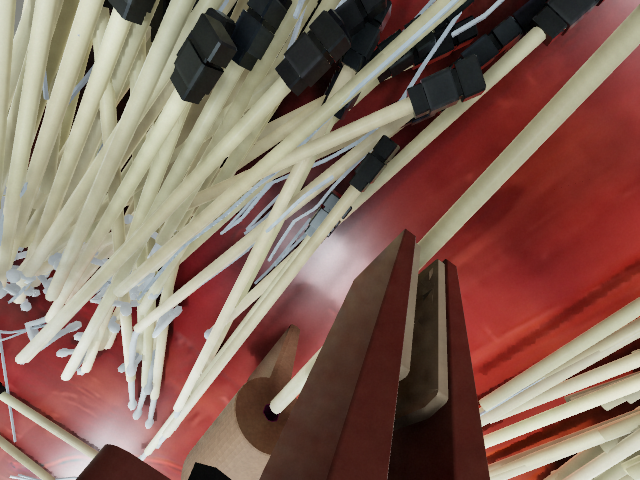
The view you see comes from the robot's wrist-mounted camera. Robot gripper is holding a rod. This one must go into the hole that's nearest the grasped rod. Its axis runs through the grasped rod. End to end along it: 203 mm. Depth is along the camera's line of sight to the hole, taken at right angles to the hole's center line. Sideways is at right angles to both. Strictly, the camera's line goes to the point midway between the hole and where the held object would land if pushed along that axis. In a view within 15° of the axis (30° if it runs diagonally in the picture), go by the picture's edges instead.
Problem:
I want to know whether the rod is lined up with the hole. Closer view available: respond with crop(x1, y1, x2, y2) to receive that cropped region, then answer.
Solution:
crop(230, 350, 330, 450)
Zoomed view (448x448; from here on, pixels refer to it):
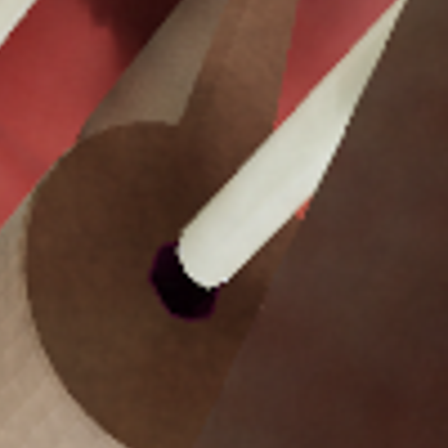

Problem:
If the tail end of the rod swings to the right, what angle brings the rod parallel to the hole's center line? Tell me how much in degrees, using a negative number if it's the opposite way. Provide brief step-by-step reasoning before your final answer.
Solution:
Leading end at (205, 255)
10 mm back along its center line: (270, 186)
If it were straight, that would be at (269, 184)
The difference has a component of 2.3 px to the right
At about 13.42 px/mm, that's 2.3 / 13.42 = 0.2 mm
Its tail end leans asin(0.2 / 10) = 1° that way, so its leading end points to the left
So: -1

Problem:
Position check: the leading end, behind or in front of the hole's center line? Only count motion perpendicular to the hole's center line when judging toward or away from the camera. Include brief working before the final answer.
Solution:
Leading end at (205, 255), hole at (185, 280)
Gap along the axis ≈ 6.8 mm
Pushed straight in, it lands at (164, 300)
Its miss has a component of 29.0 px toward the viewer
Scale that way ≈ 10.33 px/mm
Offset = 29.0 / 10.33 = 2.8 mm
So: in front
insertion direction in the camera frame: [-0.55, 0.75, 0.37]
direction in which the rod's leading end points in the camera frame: [-0.56, 0.74, 0.38]
